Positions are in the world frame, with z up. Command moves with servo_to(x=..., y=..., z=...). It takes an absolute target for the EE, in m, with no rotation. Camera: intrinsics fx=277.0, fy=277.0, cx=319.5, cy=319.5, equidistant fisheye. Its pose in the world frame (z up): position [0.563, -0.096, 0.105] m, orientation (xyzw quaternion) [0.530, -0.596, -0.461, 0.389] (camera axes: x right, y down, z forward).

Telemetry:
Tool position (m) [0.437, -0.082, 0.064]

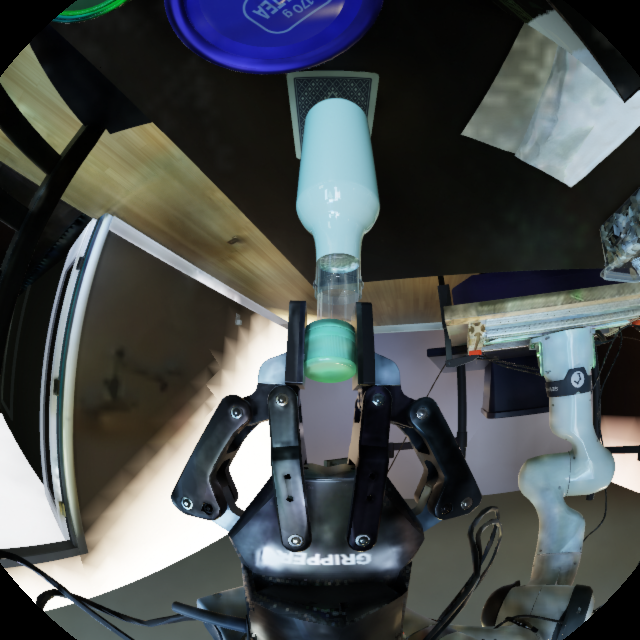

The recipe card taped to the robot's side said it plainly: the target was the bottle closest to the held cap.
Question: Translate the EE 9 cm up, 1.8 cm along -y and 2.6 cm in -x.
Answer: servo_to(x=0.411, y=-0.100, z=0.154)
